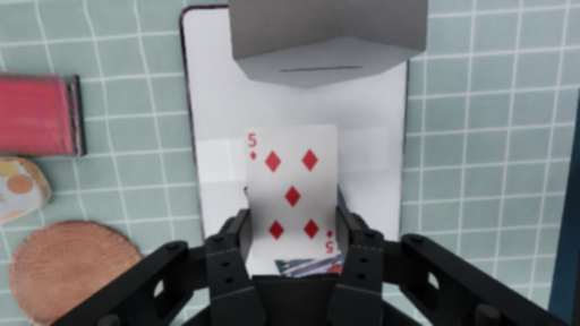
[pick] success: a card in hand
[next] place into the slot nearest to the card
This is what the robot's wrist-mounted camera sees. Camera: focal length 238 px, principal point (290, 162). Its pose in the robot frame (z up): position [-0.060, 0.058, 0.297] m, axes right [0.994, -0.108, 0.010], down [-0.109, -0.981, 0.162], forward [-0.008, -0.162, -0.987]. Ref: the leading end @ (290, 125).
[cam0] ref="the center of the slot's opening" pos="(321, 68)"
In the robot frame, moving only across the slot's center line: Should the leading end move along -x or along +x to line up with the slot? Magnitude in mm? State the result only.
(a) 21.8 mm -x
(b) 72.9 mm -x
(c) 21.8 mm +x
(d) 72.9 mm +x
c

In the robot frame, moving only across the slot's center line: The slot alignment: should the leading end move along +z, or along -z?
-z

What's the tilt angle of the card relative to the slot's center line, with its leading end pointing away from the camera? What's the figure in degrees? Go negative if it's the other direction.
-1.2

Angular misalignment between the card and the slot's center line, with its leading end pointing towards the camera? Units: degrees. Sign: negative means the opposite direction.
+1.2

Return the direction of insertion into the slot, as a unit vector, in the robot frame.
[0.06, 1.00, 0.00]

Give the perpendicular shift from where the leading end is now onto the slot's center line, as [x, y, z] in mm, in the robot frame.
[21.8, -1.3, -18.6]

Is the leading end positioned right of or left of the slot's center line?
left

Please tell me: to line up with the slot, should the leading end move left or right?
right

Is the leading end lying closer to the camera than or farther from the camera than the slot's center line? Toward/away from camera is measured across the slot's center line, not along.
closer
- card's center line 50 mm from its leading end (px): (292, 207)
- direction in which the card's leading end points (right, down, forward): [-0.03, -0.98, -0.18]
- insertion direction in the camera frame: [-0.05, -0.99, -0.16]
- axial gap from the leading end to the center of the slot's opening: 34.6 mm
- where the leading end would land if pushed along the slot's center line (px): (287, 63)
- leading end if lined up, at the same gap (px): (322, 123)
